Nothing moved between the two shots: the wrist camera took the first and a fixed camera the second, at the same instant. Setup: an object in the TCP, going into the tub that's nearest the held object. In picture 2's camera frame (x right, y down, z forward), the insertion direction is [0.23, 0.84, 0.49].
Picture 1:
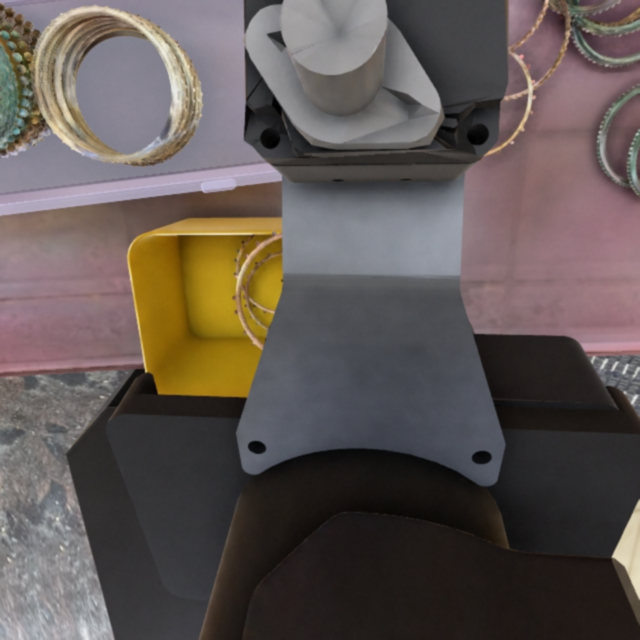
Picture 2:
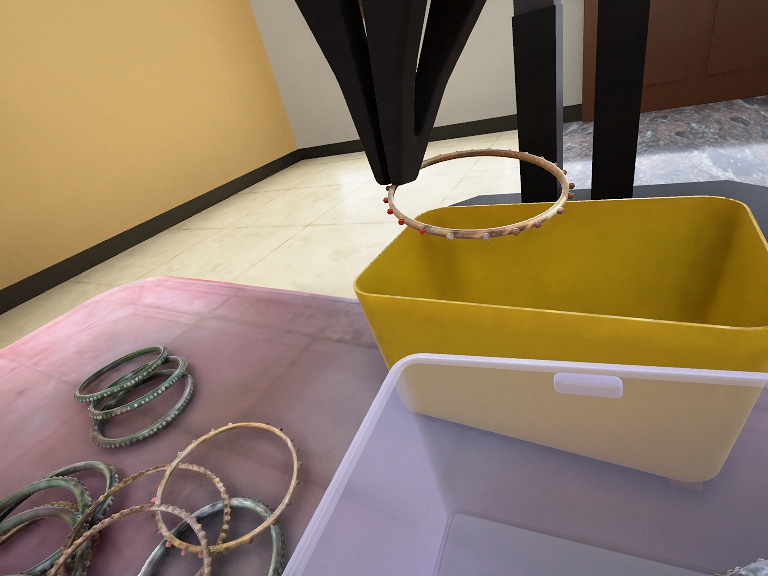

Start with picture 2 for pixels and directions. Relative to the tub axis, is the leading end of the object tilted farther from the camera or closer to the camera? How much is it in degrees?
farther, 9°
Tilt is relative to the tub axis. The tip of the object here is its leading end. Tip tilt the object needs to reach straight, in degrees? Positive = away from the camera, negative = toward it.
-9°
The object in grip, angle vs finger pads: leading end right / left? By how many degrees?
Unclear from this view: probably between 24° left and 5° right. A closer look or another angle would help.
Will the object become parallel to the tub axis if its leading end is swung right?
yes
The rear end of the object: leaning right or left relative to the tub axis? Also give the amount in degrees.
right, 7°
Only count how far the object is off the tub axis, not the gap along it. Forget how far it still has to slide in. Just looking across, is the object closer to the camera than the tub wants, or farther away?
closer
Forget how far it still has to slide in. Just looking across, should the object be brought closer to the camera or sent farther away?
farther away
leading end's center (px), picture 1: (304, 299)
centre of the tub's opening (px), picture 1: (273, 319)
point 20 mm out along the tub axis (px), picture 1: (270, 335)
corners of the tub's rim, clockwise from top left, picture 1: (127, 235), (411, 231), (401, 393), (151, 397)
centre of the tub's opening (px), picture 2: (537, 245)
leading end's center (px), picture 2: (474, 191)
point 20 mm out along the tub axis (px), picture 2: (535, 194)
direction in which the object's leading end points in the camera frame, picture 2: [0.14, 0.75, 0.64]
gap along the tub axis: 29.2 mm
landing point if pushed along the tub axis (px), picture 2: (483, 270)
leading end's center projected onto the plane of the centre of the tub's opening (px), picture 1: (304, 279)
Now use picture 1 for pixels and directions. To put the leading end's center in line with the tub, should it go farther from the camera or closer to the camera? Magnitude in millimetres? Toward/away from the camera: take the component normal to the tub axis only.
farther, 21.1 mm
